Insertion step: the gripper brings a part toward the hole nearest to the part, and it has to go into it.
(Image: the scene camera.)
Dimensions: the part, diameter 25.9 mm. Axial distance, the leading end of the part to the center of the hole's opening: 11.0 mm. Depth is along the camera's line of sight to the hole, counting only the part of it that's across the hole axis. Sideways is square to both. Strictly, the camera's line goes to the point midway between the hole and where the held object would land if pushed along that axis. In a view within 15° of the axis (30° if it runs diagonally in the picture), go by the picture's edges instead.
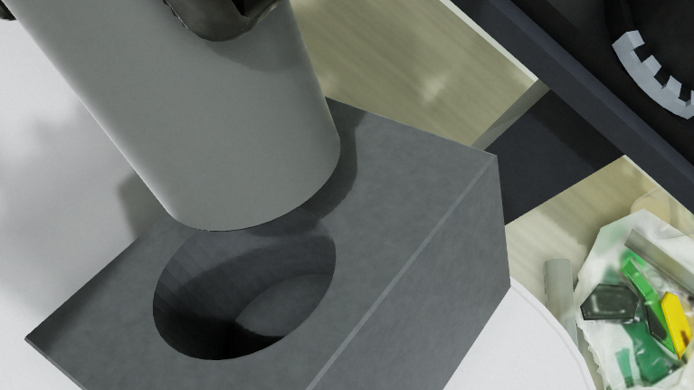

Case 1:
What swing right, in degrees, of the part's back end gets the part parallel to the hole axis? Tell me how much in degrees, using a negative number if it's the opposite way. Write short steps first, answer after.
Leading end at (253, 165)
20 mm back along its center line: (183, 37)
If it were straight, that would be at (177, 41)
The difference has a component of 7.6 px right
At about 8.92 px/mm, that's 7.6 / 8.92 = 0.9 mm
Its back end leans asin(0.9 / 20) = 3° that way, so its leading end points left
Final answer: -3

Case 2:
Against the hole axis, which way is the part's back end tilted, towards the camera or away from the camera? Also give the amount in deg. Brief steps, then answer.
If it were straight, the part would be seen about 53° from end-on
It's seen about 54° from end-on
Its back end leans 54 - 53 = 1° away from the camera, so its leading end points towards the camera
Final answer: away, 1°

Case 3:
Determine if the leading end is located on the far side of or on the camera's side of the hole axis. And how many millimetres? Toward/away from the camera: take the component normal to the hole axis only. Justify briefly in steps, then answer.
Leading end at (253, 165), hole at (245, 274)
Gap along the axis ≈ 11.0 mm
Pushed straight in, it lands at (283, 213)
Its miss has a component of 31.3 px away from the camera
Scale that way ≈ 4.59 px/mm
Offset = 31.3 / 4.59 = 6.8 mm
Final answer: far side, 6.8 mm

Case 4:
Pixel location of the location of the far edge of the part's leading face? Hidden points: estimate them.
(221, 124)

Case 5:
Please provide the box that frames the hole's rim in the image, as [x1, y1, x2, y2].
[152, 204, 335, 359]

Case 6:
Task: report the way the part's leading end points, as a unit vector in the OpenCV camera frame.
[0.10, 0.63, 0.77]

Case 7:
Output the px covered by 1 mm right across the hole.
7.1
